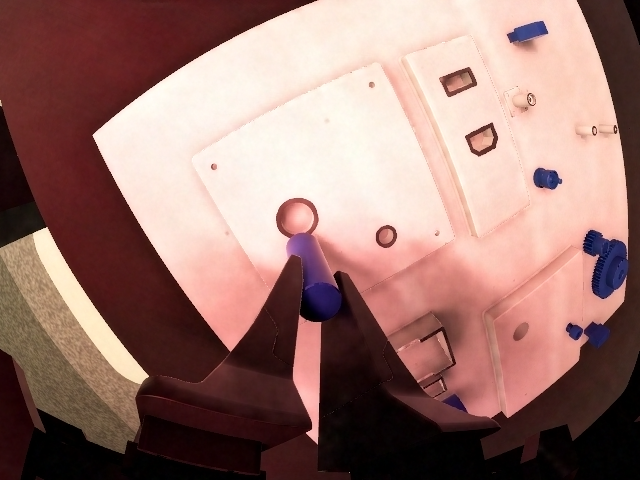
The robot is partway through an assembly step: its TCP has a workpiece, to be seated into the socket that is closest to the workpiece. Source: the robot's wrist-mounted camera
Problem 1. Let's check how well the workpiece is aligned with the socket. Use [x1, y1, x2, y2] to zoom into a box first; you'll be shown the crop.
[200, 170, 380, 350]
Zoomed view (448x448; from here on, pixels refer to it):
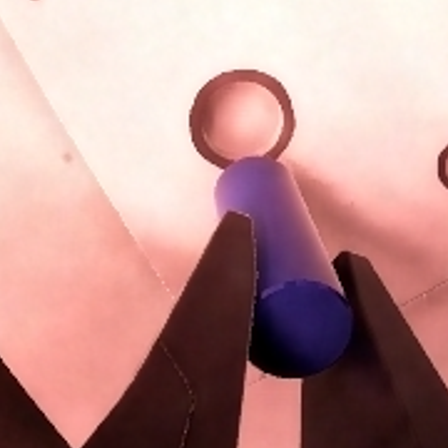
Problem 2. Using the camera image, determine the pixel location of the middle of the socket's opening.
x=242, y=122
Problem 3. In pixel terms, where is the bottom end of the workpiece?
x=255, y=193
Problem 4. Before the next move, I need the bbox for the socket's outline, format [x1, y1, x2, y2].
[200, 81, 283, 161]
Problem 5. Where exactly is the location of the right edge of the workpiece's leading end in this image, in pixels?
x=296, y=191
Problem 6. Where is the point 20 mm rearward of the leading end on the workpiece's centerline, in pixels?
x=268, y=238
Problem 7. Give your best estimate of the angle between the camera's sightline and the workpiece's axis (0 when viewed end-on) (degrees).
23
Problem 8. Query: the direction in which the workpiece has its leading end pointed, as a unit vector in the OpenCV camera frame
[-0.17, -0.35, 0.92]
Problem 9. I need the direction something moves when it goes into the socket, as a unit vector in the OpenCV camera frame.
[-0.13, -0.28, 0.95]
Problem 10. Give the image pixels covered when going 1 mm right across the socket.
4.9
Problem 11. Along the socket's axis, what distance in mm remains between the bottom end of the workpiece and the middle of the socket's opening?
Unclear from nearly end-on: probably 3 to 19 mm. A side view would settle it.
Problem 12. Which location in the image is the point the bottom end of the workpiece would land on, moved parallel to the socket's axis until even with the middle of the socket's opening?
x=250, y=174
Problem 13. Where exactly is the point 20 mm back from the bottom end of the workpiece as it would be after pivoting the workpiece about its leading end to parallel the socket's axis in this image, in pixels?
x=263, y=229
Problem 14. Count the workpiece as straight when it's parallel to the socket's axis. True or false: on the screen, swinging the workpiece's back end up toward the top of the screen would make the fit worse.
False
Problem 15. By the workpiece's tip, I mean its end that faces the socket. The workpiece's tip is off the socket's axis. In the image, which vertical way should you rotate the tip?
Down
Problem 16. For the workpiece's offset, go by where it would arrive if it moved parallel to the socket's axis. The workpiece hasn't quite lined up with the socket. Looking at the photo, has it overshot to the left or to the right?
It has overshot to the right.
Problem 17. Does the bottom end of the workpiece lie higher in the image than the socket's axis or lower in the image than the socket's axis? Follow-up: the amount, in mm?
11.4 mm lower
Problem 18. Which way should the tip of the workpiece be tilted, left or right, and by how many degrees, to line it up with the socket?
Right, 2 degrees
